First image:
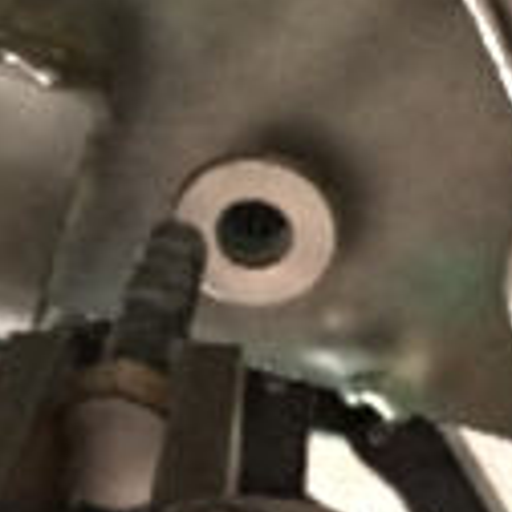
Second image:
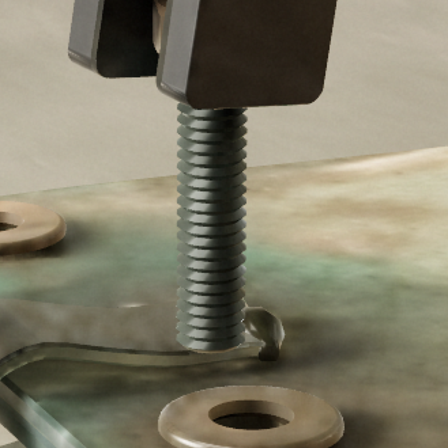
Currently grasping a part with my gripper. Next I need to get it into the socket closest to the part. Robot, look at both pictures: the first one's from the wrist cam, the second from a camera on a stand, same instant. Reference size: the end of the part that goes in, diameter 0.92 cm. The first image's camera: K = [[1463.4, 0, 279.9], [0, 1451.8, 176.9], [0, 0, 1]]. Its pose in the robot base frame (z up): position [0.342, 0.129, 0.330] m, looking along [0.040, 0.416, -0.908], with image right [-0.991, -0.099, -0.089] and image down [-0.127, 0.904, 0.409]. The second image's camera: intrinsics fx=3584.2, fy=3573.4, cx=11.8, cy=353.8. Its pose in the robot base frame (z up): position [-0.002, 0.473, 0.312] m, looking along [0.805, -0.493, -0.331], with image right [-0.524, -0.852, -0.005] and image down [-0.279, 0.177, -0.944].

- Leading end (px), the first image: (176, 246)
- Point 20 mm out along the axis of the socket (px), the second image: (253, 268)
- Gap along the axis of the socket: 7.0 mm
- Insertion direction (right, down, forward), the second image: [0.00, 0.94, 0.33]
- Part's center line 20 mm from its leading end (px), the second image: (211, 198)
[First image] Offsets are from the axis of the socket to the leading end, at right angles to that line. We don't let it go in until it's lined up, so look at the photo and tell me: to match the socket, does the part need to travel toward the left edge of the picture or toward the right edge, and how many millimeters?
Toward the right edge, 9.6 mm
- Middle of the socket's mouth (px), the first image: (254, 234)
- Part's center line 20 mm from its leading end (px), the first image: (153, 323)
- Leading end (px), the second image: (210, 343)
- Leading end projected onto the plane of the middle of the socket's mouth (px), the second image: (209, 393)
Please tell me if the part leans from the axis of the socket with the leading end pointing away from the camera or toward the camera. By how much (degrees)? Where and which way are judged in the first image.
0.9 degrees toward
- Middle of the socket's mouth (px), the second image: (251, 415)
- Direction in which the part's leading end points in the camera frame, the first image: [0.08, -0.43, 0.90]
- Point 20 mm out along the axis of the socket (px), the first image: (237, 305)
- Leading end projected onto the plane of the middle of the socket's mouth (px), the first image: (184, 224)
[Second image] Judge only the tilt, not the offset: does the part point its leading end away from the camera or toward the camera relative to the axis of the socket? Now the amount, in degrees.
1.3 degrees away
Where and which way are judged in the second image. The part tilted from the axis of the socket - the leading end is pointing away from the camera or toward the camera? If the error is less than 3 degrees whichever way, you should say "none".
none
